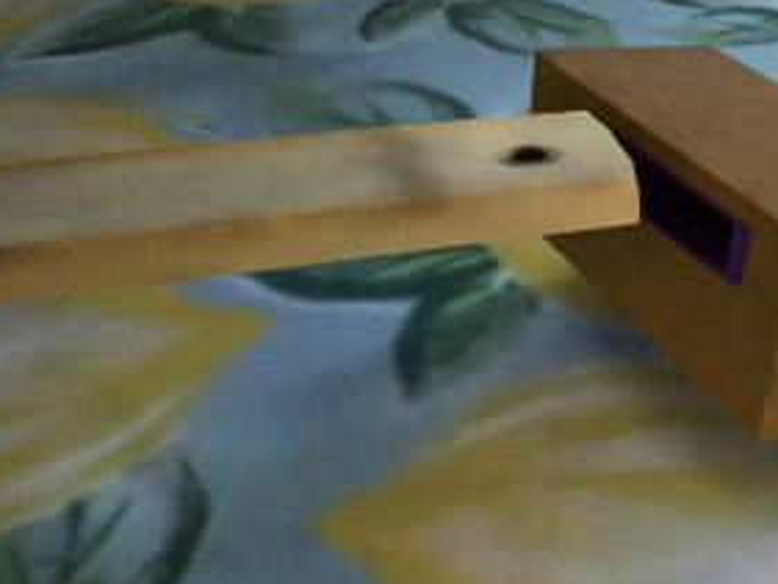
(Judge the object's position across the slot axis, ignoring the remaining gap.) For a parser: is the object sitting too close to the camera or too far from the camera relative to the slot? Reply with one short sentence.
It is too far from the camera.
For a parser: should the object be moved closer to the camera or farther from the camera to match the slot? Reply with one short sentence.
It should be moved closer to the camera.
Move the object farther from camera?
No
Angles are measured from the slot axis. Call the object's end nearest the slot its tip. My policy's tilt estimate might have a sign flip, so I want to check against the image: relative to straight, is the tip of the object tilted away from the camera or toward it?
The tip is tilted toward the camera.
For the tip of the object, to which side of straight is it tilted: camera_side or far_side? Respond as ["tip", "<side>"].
["tip", "camera_side"]
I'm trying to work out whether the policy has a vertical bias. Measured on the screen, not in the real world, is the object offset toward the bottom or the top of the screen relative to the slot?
Top
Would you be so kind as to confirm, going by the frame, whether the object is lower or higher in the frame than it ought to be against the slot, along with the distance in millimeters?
Higher, 6.3 mm
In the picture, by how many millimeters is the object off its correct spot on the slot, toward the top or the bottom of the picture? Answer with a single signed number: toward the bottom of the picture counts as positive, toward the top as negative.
-6.3 mm
